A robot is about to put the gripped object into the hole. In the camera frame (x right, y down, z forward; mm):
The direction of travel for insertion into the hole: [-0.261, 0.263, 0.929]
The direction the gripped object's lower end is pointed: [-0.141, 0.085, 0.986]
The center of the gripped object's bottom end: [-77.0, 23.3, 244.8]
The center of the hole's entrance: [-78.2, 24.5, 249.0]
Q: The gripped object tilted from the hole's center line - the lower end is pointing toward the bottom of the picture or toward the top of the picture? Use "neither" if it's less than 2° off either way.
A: Up

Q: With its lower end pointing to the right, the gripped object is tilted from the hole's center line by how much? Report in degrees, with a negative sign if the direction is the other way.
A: 6.8

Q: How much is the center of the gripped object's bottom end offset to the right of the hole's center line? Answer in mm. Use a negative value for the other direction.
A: 0.0
